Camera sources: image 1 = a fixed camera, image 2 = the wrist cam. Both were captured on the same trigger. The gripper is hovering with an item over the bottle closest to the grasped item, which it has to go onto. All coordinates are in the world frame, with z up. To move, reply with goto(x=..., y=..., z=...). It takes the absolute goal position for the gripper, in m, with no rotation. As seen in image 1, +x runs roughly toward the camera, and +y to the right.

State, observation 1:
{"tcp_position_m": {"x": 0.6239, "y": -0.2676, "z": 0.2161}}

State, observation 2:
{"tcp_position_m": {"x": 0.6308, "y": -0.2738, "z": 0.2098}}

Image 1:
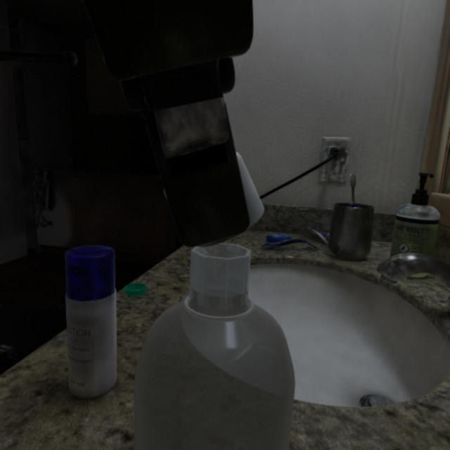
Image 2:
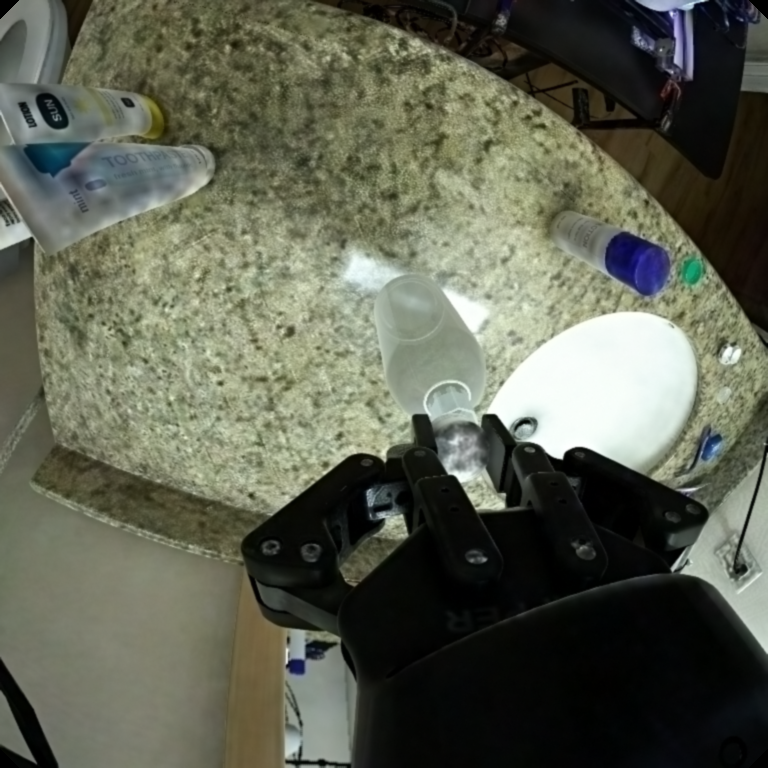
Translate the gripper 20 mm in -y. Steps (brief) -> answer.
Now at {"x": 0.6308, "y": -0.2738, "z": 0.2098}
Move by {"x": 0.0000, "y": -0.0200, "z": 0.0000}
x: 0.6308 + 0.0000 = 0.6308
y: -0.2738 - 0.0200 = -0.2938
z: 0.2098 + 0.0000 = 0.2098
Answer: goto(x=0.6308, y=-0.2938, z=0.2098)
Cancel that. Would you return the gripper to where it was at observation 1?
goto(x=0.6239, y=-0.2676, z=0.2161)
